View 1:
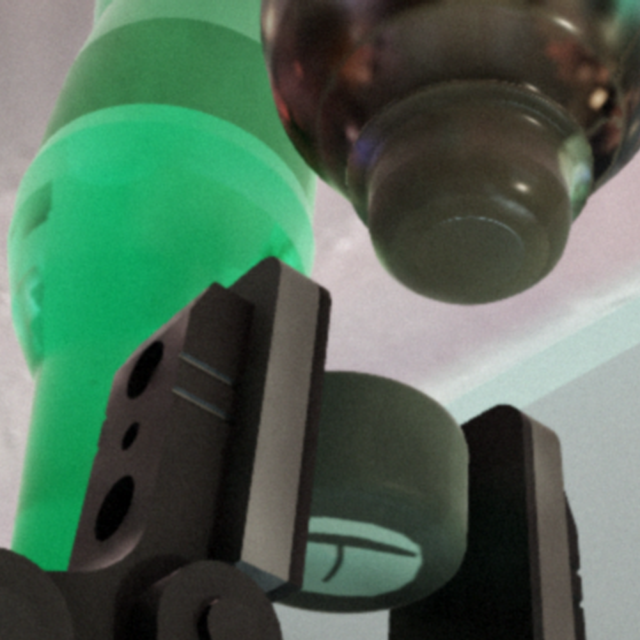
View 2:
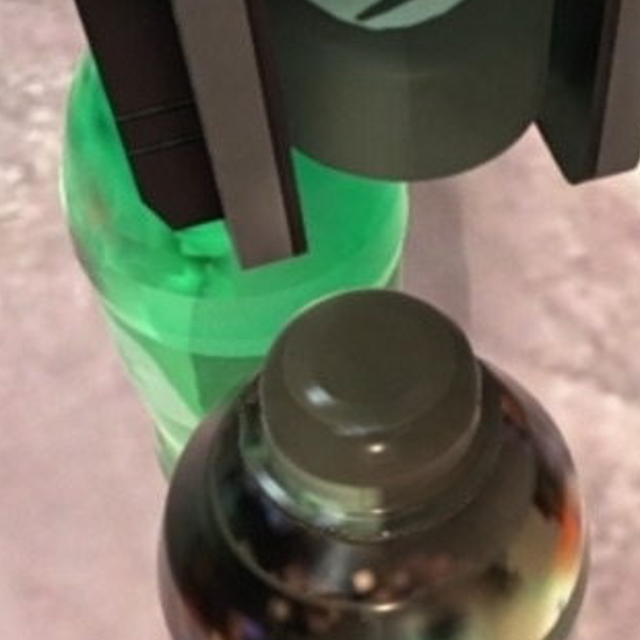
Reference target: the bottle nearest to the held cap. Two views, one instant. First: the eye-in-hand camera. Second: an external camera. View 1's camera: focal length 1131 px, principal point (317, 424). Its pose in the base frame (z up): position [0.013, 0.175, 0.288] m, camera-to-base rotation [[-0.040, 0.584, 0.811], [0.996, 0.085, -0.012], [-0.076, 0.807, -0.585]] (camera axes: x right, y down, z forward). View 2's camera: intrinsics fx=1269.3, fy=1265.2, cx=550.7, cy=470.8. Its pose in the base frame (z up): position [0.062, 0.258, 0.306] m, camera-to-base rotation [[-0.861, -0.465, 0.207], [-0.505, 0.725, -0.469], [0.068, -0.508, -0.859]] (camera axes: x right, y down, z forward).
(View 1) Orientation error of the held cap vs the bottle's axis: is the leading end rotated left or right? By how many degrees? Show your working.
Leading end at (342, 443)
10 mm back along its center line: (338, 517)
If it were straight, that would be at (337, 517)
The difference has a component of 1.0 px right
At about 9.05 px/mm, that's 1.0 / 9.05 = 0.1 mm
Its rear end leans asin(0.1 / 10) = 1° that way, so its leading end points left
So: Left, 1 degree
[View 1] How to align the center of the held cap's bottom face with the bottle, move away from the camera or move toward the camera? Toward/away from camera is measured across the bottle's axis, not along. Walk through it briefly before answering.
View 1: leading end at (342, 443), bottle at (468, 257)
View 2: leading end at (400, 84), bottle at (368, 354)
Let g be the gap along the axis, d the offset away from view 1's camera, and s the offset to the right in view 1
s ≈ -14.3 mm
In view 1 it looks 21.0 mm out along the axis: 0.71 g + 0.7 d + 0.05 s = 21.0
In view 2 it looks 5.7 mm across the axis (right is positive): -0.83 d - 0.56 s = 5.7
Solving: g = 27.8 mm, d = 2.8 mm
So: Toward
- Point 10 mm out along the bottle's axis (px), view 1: (468, 316)
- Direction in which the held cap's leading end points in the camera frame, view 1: [0.06, -0.81, 0.59]
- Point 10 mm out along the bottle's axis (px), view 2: (363, 299)
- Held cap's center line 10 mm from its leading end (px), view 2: (396, 5)
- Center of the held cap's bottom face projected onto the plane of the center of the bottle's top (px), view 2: (407, 260)
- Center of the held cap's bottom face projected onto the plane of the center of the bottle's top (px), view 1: (356, 270)
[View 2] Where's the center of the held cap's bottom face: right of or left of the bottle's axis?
Right
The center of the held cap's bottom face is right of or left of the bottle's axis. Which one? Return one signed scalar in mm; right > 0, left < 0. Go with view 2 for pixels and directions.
5.3
